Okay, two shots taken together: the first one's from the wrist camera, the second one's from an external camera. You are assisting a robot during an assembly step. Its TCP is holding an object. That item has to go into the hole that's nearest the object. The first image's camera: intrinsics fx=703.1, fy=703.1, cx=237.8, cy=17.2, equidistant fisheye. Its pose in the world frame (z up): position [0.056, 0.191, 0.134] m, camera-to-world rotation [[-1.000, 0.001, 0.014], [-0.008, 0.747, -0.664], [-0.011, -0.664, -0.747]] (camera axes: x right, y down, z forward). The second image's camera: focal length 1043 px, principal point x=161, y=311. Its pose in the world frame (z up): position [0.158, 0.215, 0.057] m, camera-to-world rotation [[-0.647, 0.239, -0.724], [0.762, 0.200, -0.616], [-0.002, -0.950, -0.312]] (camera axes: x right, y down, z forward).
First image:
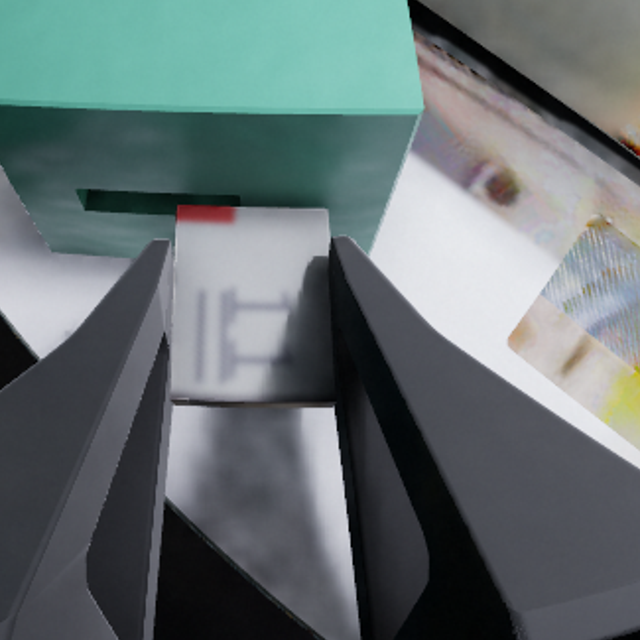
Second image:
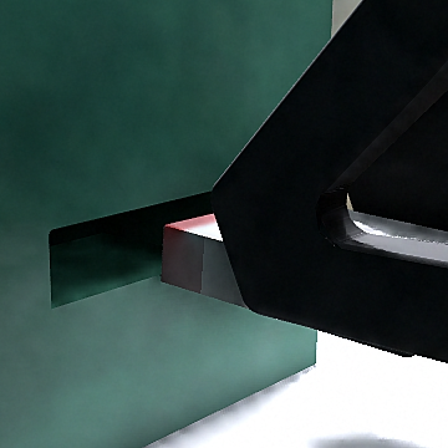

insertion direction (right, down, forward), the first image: [0.03, -0.75, 0.66]
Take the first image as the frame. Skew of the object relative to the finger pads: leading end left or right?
right
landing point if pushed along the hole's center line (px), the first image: x=252, y=211
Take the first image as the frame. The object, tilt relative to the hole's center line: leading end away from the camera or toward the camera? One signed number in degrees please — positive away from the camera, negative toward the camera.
-3.1
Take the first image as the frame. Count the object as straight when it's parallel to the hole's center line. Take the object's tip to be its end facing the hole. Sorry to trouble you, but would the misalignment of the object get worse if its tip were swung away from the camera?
No
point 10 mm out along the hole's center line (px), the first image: x=153, y=257
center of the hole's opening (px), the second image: x=138, y=245
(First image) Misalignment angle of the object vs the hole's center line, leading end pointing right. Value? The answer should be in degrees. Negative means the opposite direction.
-0.4
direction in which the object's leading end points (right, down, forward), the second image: [-0.75, -0.26, 0.61]
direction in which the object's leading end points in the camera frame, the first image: [0.03, -0.78, 0.62]
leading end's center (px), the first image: x=252, y=213
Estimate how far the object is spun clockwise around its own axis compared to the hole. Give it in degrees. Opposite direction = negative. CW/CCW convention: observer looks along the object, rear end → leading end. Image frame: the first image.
1.3
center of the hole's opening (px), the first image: x=158, y=204
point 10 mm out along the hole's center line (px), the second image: x=205, y=260
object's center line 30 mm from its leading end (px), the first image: x=247, y=387
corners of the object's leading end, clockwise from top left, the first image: x=176, y=203, x=328, y=207, x=323, y=222, x=179, y=218
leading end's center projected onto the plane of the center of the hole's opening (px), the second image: x=224, y=234
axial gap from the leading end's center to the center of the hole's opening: 0.5 mm
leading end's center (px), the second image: x=227, y=235
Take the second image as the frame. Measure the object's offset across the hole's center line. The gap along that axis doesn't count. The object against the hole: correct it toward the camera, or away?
toward the camera
